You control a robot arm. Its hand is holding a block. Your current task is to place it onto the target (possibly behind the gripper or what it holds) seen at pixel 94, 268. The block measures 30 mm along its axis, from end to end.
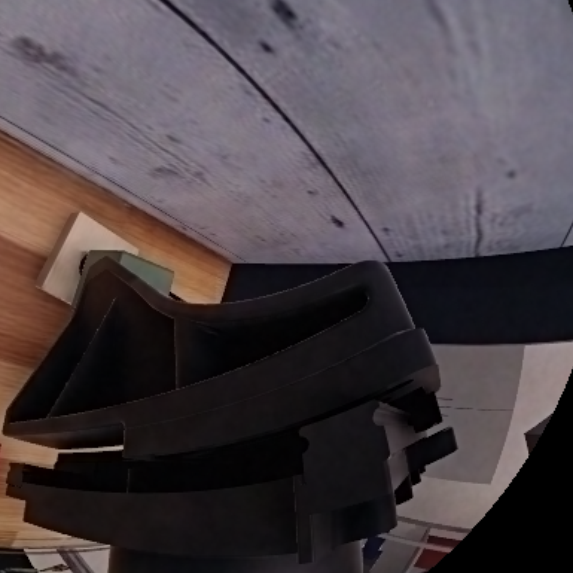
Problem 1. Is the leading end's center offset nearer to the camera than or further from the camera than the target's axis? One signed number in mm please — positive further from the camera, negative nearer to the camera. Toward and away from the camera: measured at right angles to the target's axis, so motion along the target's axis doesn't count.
-1
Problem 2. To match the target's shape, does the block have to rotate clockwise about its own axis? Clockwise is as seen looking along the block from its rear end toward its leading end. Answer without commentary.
yes
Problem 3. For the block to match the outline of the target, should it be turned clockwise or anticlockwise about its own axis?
clockwise
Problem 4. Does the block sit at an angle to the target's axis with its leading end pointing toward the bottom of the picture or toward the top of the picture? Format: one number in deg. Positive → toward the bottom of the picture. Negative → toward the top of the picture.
+1
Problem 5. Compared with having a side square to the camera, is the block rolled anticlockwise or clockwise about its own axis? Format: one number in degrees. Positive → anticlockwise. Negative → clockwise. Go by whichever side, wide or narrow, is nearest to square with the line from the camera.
-6
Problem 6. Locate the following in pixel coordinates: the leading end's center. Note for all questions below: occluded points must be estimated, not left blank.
x=104, y=288
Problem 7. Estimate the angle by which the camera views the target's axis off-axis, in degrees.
29°
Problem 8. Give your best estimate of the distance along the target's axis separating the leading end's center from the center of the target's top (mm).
15 mm
